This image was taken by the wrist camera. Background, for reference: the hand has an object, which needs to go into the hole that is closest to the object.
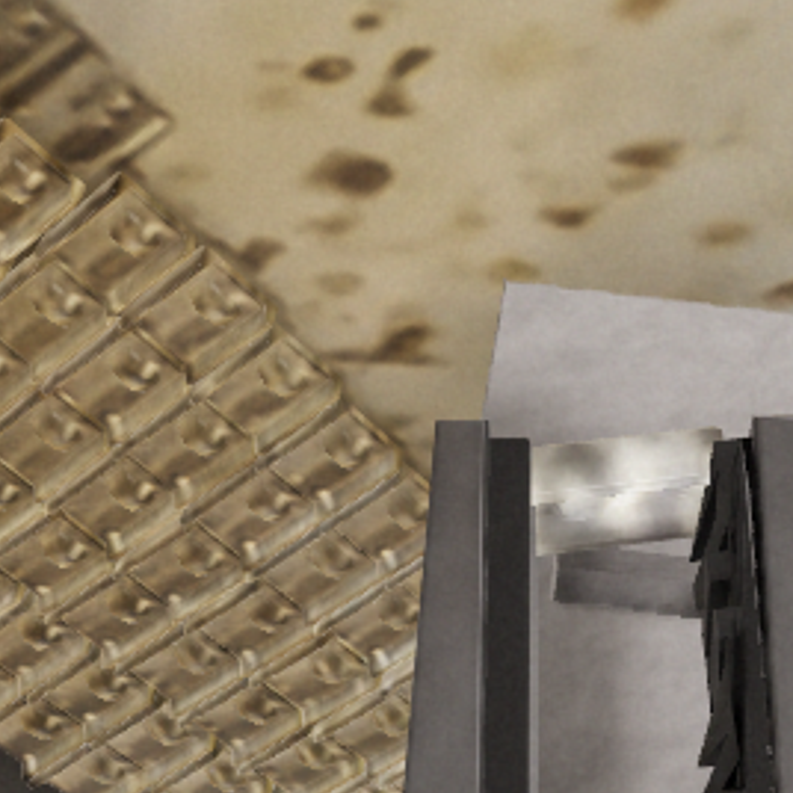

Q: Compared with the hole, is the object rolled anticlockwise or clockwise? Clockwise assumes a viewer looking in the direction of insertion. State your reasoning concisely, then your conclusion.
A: Across its leading end, its midline runs from (523, 534) to (715, 511)
Matched to the hole, that would run from (523, 511) to (716, 533)
So it's rolled about 14° anticlockwise
Answer: anticlockwise

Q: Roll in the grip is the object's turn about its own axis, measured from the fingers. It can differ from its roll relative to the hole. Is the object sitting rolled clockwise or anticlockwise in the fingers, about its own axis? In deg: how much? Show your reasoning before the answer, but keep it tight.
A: Across its leading end, its midline runs from (523, 534) to (715, 511)
Square in the fingers, that would run from (522, 523) to (716, 521)
So it's rolled about 6° anticlockwise
Answer: 6° anticlockwise

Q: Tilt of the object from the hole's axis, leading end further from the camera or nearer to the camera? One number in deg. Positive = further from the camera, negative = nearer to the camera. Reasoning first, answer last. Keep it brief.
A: If it were straight, the object would be seen about 21° from end-on
It's seen about 20° from end-on
Its back end leans 21 - 20 = 1° nearer to the camera, so its leading end points further from the camera
Answer: 1

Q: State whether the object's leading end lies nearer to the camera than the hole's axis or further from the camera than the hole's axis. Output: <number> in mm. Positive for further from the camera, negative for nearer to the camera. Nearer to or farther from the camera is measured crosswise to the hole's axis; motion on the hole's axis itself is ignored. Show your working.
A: Leading end at (619, 522), hole at (639, 581)
Gap along the axis ≈ 33.3 mm
Pushed straight in, it lands at (614, 640)
Its miss has a component of 61.3 px nearer to the camera
Scale that way ≈ 9.63 px/mm
Offset = 61.3 / 9.63 = 6.4 mm
Answer: -6.4

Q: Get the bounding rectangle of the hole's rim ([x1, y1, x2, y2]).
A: [548, 541, 728, 621]

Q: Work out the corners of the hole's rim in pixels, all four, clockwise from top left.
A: (556, 541), (728, 561), (723, 621), (548, 600)

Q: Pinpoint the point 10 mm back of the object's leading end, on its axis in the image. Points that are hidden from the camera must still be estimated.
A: (621, 476)

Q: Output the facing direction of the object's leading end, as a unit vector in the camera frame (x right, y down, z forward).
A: [-0.02, 0.42, 0.91]

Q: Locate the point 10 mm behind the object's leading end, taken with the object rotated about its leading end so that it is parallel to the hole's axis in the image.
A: (621, 476)
